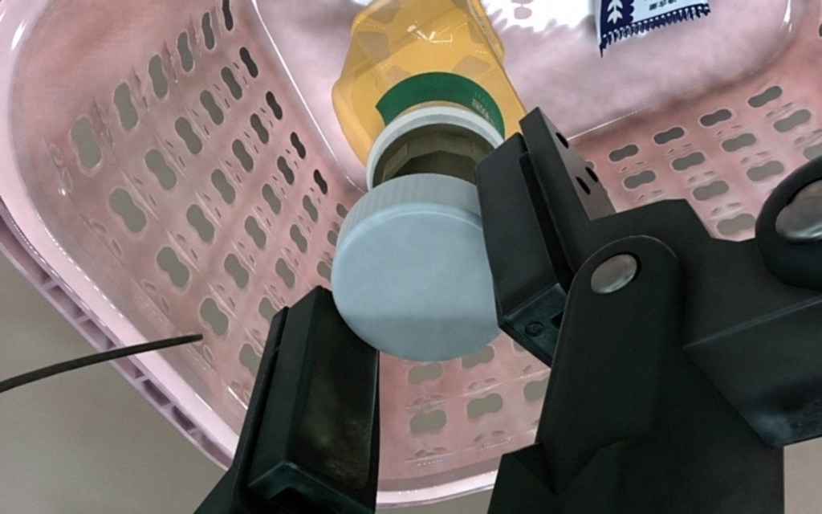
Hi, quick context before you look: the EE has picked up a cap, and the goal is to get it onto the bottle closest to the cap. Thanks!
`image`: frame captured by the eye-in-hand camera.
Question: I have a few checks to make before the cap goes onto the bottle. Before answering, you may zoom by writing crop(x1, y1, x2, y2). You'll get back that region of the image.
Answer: crop(210, 0, 600, 390)
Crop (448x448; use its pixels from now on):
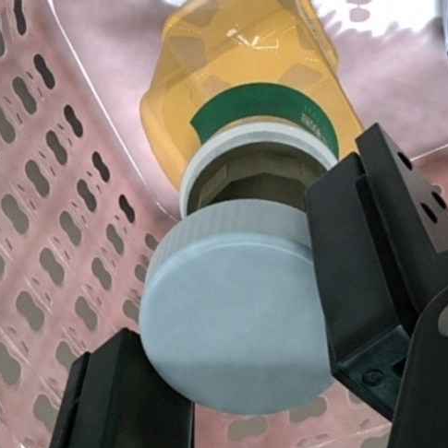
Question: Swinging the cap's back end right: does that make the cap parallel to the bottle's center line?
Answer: yes
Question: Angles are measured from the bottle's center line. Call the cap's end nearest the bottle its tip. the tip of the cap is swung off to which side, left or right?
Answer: right
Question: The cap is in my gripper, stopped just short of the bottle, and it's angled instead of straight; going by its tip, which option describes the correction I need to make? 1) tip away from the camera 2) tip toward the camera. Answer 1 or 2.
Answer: 2
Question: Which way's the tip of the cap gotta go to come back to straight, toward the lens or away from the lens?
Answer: Toward
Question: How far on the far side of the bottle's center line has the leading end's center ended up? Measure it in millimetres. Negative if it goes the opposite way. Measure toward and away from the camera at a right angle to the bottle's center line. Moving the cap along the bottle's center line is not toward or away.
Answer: -9
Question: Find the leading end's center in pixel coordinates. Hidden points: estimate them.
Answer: (250, 294)
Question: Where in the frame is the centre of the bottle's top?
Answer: (265, 232)
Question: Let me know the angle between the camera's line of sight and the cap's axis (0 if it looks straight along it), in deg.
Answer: 31.4 degrees
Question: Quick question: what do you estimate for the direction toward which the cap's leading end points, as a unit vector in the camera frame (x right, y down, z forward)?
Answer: [0.06, -0.52, 0.85]
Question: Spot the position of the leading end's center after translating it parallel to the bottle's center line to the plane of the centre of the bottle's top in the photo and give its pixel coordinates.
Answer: (245, 200)
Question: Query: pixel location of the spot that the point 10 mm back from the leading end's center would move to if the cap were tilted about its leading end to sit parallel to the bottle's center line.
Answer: (251, 327)
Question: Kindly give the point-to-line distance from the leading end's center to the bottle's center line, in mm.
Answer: 9 mm
